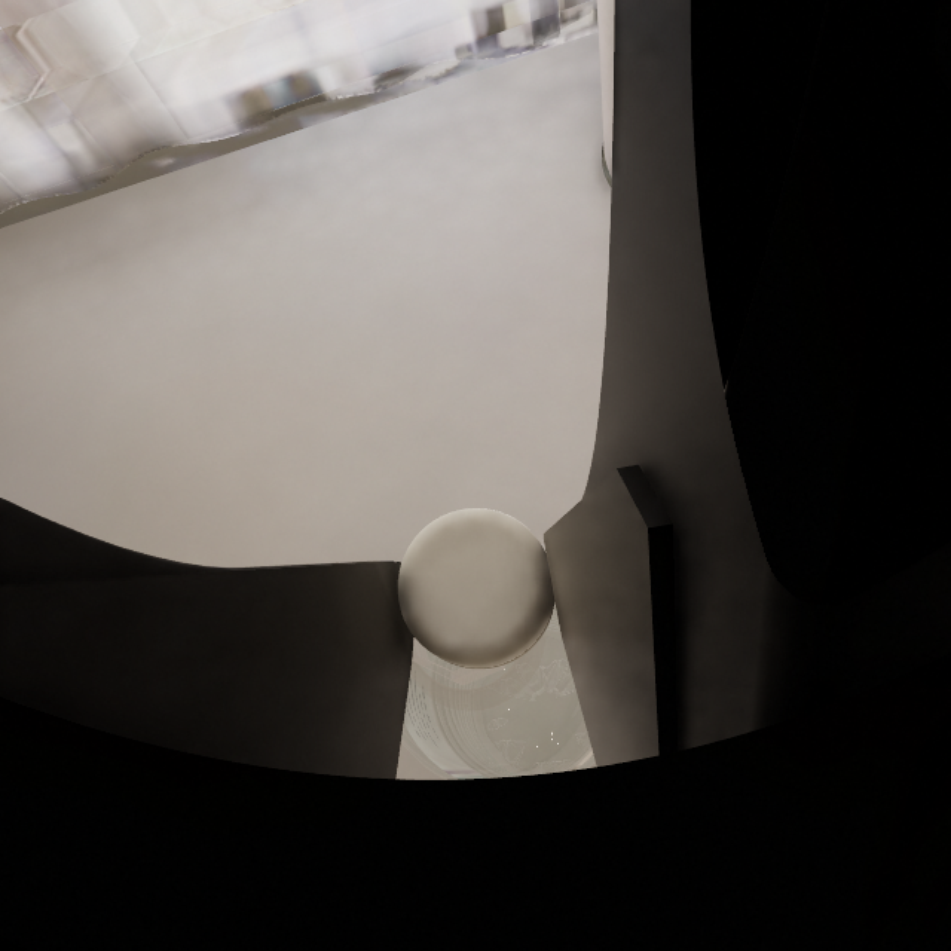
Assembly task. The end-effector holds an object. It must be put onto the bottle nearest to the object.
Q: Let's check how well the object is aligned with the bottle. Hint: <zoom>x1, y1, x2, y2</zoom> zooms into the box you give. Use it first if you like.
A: <zoom>380, 480, 680, 780</zoom>
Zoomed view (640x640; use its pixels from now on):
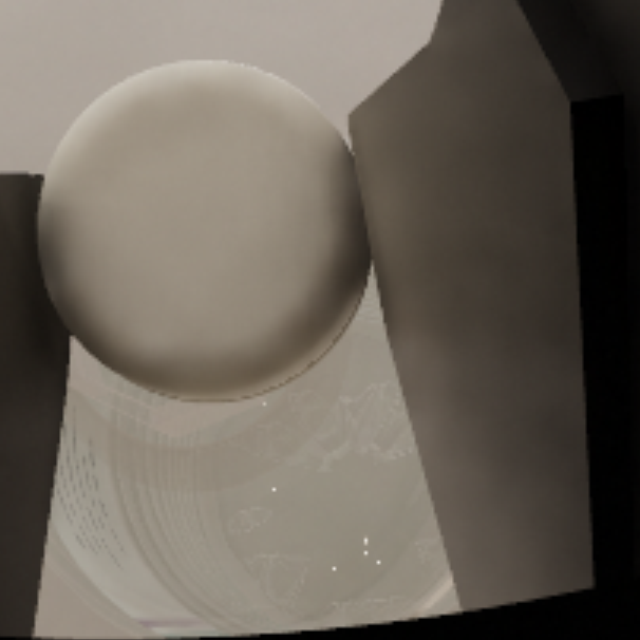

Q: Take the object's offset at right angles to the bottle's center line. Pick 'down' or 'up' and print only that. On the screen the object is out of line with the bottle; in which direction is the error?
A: up

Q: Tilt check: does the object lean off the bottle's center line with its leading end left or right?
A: left

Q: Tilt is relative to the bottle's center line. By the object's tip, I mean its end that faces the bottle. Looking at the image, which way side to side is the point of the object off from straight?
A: Left

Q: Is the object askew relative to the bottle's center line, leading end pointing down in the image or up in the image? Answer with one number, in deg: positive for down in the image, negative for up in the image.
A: -6

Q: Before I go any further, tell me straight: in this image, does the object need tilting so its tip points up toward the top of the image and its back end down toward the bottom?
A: No

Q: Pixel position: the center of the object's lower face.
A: (213, 237)

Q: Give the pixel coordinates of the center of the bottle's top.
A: (162, 292)

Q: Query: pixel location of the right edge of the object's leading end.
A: (373, 231)

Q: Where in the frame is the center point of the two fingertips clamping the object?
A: (193, 190)

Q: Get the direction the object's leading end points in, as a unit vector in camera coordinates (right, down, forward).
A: [0.13, 0.32, 0.94]

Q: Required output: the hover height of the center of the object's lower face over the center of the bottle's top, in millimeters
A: 3.1 mm

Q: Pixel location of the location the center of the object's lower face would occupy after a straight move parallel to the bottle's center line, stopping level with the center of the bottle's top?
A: (220, 245)

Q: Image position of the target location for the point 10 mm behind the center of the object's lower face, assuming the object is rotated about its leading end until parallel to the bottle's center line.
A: (191, 208)

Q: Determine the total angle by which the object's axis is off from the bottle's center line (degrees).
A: 7°
